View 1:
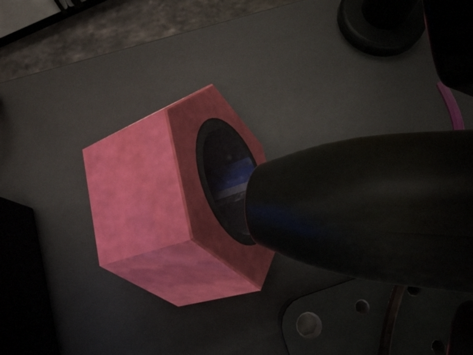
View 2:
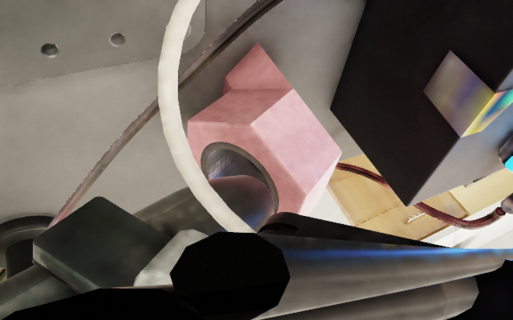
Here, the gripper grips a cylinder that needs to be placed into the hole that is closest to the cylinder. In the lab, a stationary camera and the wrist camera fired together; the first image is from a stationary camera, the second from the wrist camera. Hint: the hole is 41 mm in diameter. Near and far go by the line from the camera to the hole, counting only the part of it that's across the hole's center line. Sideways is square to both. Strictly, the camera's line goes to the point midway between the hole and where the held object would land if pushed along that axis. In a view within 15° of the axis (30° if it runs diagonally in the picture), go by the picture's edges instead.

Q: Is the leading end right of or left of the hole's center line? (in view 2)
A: right
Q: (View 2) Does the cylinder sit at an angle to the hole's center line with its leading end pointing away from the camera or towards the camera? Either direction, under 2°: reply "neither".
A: away
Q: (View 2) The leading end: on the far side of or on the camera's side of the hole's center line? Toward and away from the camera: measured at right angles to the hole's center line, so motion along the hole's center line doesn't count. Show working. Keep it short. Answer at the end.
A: View 2: leading end at [251, 200], hole at [237, 183]
View 1: leading end at [259, 204], hole at [236, 180]
Let g be the gap along the axis, d the offset away from view 2's camera, and s the offset to the right in view 2
s ≈ 10.1 mm
In view 2 it looks 1.1 mm out along the axis: 0.82 g + 0.57 d - 0.02 s = 1.1
In view 1 it looks 9.4 mm across the axis (down is positive): -0.84 d - 0.55 s = 9.4
Solving: g = 14.0 mm, d = -17.8 mm
Answer: camera's side
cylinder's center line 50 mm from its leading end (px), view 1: [443, 210]
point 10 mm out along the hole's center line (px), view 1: [259, 171]
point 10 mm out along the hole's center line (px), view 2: [225, 195]
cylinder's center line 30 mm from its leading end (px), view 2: [210, 230]
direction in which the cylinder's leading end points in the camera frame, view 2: [0.51, -0.30, 0.81]
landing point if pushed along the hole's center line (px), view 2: [268, 182]
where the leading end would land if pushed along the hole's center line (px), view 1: [222, 215]
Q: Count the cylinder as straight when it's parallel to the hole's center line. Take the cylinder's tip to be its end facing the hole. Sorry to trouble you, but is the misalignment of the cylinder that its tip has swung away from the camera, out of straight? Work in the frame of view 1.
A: Yes
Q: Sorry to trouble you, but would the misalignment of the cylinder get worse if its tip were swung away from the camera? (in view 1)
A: Yes
